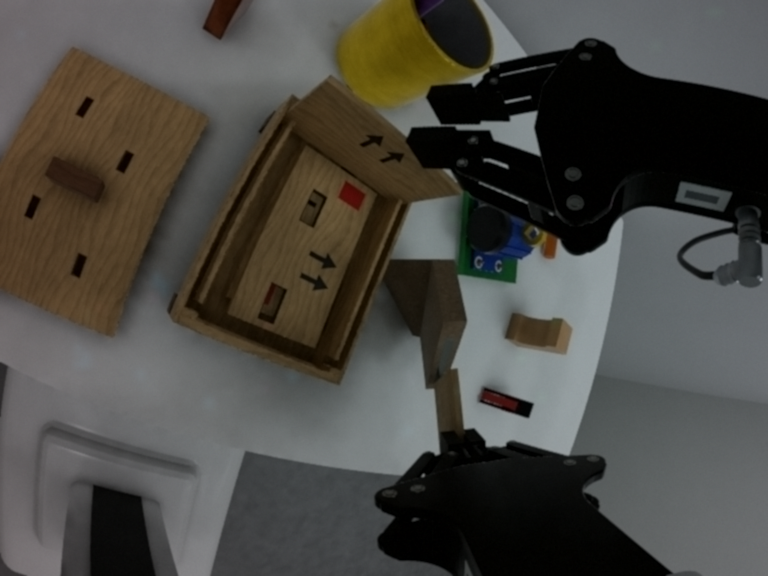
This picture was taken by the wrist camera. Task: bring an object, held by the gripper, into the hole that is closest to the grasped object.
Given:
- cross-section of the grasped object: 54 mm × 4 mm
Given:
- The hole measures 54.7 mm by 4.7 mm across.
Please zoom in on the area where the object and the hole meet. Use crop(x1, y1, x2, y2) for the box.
crop(390, 300, 530, 440)
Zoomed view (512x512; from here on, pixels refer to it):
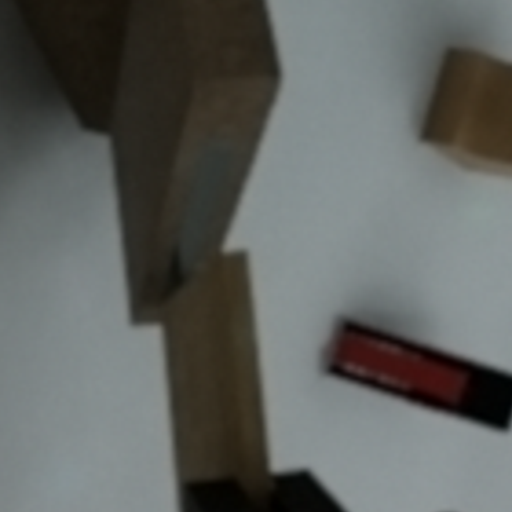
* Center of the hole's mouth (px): x=193, y=232
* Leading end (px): x=198, y=280
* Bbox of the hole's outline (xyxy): [159, 148, 235, 300]
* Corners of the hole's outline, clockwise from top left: x=204, y=149, x=235, y=148, x=185, y=299, x=159, y=300
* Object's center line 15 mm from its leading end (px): x=207, y=372
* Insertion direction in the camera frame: [-0.05, -0.78, 0.62]
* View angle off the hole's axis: 64°
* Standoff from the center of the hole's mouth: 8.9 mm
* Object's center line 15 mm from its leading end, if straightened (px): x=210, y=366
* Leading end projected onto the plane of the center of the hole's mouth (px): x=191, y=232

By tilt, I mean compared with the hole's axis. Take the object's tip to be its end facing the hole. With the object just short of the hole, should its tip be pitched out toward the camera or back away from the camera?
Back away from the camera

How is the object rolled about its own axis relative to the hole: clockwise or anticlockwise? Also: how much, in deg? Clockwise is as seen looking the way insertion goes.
1° clockwise

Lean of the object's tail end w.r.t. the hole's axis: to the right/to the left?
Left

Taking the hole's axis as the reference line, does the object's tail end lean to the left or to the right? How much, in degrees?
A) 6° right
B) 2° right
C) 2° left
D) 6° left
C
